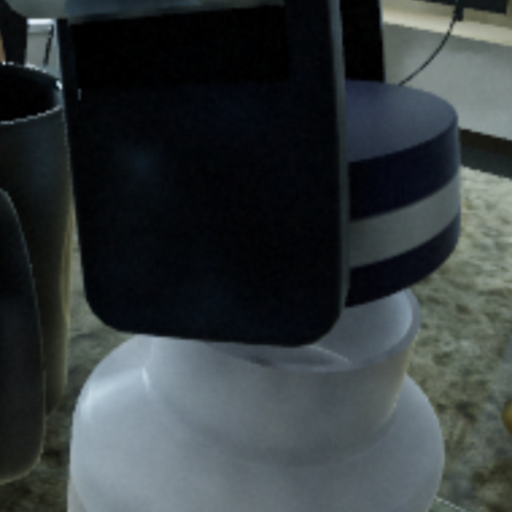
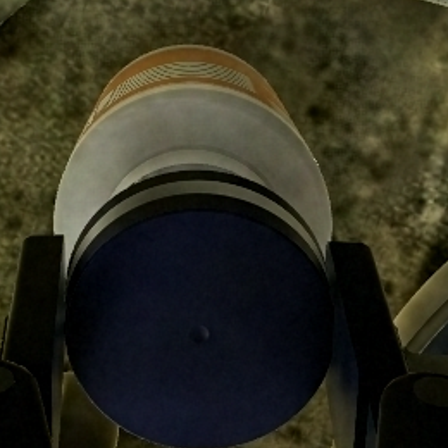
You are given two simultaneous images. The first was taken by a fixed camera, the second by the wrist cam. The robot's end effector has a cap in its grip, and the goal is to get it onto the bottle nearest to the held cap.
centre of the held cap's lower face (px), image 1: (283, 228)
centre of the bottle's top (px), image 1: (292, 292)
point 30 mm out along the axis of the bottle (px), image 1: (331, 40)
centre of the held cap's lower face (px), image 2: (196, 289)
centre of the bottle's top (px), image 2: (193, 259)
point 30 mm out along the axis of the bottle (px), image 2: (195, 323)
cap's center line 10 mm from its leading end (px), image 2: (198, 322)
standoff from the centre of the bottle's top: 8.1 mm
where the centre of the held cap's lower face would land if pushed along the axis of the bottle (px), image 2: (195, 273)
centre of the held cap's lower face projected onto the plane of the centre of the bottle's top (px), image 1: (272, 289)
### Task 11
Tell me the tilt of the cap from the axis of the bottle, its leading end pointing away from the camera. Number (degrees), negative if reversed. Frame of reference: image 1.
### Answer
0
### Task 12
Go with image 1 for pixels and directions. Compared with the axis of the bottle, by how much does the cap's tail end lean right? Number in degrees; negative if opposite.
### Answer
-10
